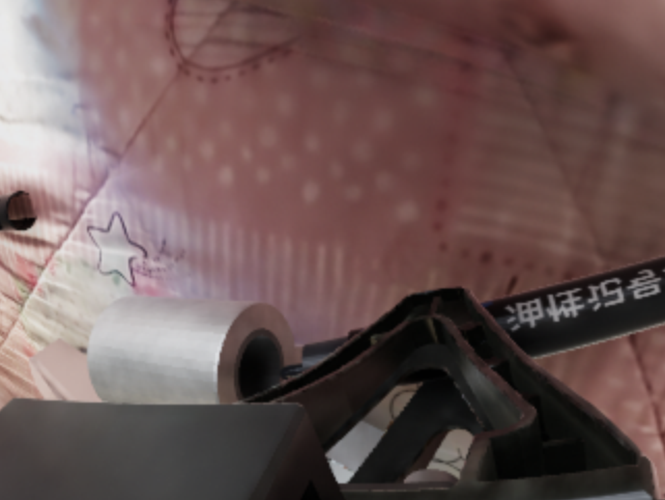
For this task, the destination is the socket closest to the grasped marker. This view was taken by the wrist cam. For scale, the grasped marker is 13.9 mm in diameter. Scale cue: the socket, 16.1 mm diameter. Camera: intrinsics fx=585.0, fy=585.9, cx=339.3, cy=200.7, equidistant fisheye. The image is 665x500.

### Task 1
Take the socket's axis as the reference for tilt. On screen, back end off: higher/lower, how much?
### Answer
Higher, 14.0°

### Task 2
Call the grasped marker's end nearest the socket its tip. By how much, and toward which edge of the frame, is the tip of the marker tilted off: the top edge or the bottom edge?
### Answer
14.0° toward the bottom edge

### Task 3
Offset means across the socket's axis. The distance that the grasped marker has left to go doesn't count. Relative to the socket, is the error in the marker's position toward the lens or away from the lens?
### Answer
Away from the lens

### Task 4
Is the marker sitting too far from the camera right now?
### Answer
Yes

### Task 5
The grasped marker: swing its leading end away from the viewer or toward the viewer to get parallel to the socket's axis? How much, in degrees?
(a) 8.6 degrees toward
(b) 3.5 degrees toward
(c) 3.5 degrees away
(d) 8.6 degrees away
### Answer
d

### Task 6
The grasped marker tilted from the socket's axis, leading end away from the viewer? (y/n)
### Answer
no
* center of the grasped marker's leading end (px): (280, 374)
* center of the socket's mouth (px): (260, 372)
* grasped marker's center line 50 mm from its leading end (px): (506, 330)
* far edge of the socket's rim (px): (280, 374)
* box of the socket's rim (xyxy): [238, 335, 280, 408]
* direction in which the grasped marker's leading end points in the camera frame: [-0.94, 0.24, 0.24]
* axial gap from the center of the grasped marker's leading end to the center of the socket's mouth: 2.2 mm
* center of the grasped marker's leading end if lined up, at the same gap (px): (268, 373)
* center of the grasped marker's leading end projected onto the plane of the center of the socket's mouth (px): (272, 373)
